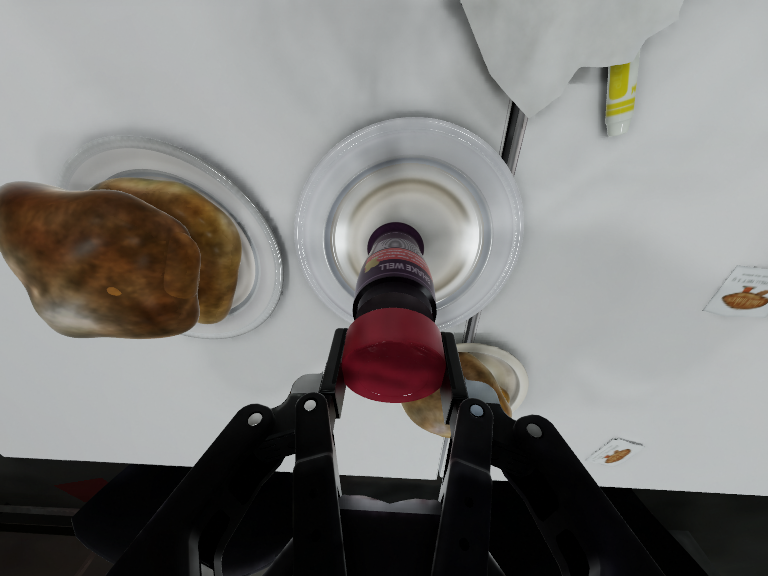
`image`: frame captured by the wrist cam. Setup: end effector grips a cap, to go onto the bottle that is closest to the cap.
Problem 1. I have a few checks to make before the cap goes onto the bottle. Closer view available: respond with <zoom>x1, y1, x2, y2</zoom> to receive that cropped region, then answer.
<zoom>330, 270, 470, 410</zoom>
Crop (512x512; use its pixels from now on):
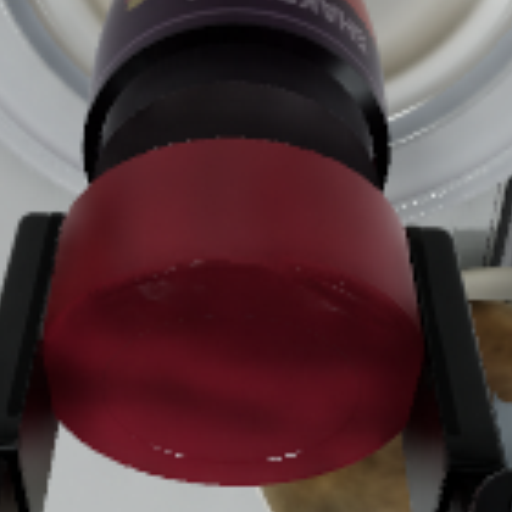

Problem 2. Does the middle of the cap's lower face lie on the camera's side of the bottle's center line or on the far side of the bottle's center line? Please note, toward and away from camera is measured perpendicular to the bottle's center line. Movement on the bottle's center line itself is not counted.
Far side

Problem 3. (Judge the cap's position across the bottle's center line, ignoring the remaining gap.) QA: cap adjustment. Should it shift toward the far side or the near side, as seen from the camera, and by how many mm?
Near side, 5.1 mm

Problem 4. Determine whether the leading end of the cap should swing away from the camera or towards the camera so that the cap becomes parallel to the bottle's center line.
Away

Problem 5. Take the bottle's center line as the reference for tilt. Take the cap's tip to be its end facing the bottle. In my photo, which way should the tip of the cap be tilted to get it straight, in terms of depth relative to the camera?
Away from the camera
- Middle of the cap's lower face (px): (231, 263)
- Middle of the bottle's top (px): (234, 206)
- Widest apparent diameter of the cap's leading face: 350 px
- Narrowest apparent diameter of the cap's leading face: 230 px
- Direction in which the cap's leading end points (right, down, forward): [0.03, -0.63, 0.78]
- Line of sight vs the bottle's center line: 38°
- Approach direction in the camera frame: [0.04, -0.51, 0.86]
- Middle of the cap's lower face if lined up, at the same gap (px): (233, 236)
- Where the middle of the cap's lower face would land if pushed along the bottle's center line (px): (232, 233)
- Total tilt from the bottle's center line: 9°
